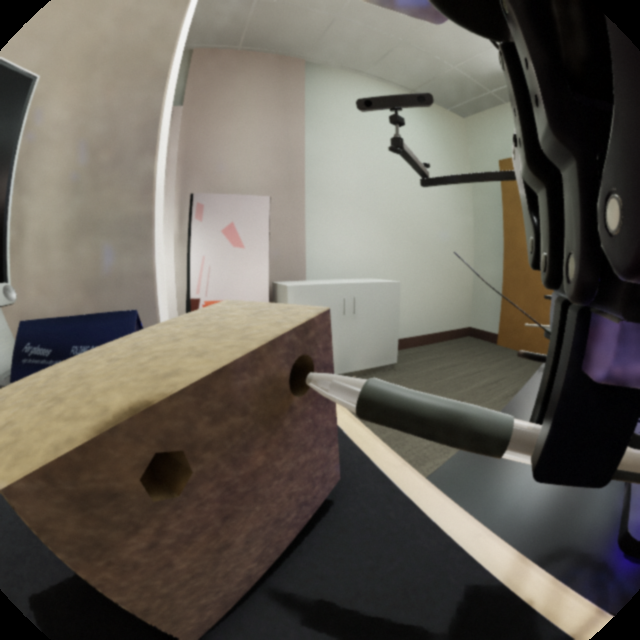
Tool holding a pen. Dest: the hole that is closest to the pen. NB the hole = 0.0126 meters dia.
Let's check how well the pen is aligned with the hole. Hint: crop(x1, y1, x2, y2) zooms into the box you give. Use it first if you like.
crop(260, 290, 440, 470)
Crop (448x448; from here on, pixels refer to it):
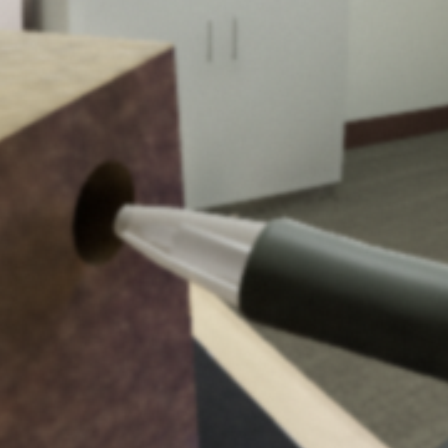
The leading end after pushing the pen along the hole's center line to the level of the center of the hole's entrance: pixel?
(105, 216)
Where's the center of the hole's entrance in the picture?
(105, 213)
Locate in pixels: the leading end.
(122, 220)
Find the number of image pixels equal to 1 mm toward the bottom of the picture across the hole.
8.6
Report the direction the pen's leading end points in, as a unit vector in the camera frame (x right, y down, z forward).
[-0.85, -0.20, 0.48]
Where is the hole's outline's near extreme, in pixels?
(75, 206)
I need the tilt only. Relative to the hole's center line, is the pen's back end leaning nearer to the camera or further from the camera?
Further
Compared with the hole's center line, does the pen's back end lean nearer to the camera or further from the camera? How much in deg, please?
Further, 3°
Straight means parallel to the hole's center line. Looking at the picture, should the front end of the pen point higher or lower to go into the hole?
lower
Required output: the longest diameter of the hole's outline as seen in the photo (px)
109 px
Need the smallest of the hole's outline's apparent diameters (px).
58 px
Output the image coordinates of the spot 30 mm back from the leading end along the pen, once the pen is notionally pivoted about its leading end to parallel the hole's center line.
(382, 274)
